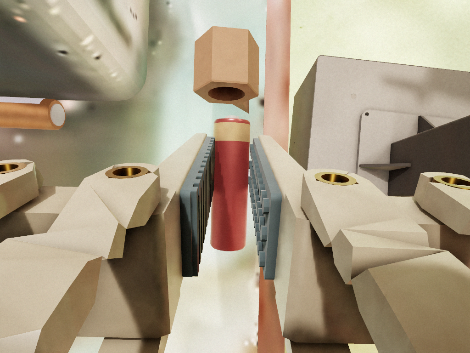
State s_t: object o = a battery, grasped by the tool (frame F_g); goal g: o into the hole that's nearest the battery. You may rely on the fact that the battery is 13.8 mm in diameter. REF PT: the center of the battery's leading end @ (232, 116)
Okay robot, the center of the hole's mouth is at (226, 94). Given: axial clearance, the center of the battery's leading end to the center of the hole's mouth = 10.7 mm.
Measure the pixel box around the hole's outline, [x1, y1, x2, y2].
[207, 86, 244, 100]

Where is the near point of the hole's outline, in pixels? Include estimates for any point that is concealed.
(226, 86)

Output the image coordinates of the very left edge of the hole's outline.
(207, 93)

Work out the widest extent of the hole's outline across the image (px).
37 px

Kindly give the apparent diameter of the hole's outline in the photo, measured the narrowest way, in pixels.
14 px

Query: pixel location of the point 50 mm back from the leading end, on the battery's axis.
(228, 246)

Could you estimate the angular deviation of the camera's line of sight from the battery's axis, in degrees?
81.1°

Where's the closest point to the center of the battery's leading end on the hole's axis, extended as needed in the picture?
(225, 120)

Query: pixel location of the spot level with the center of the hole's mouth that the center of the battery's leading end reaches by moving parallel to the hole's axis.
(232, 89)

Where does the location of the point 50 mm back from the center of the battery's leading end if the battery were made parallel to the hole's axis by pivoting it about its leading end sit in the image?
(229, 251)

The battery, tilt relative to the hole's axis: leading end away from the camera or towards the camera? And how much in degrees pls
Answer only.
towards, 8.0°

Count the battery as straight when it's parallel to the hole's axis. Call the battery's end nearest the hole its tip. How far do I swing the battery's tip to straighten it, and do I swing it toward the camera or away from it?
8.0°, away from the camera

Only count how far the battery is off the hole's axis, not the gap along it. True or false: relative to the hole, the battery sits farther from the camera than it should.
False

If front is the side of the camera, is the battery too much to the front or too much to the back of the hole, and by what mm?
Too much to the front, 5.4 mm.

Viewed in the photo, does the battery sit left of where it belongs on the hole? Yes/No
No

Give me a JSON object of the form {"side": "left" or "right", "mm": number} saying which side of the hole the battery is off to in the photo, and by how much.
{"side": "right", "mm": 2.4}

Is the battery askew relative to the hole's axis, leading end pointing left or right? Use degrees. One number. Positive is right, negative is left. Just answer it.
0.8
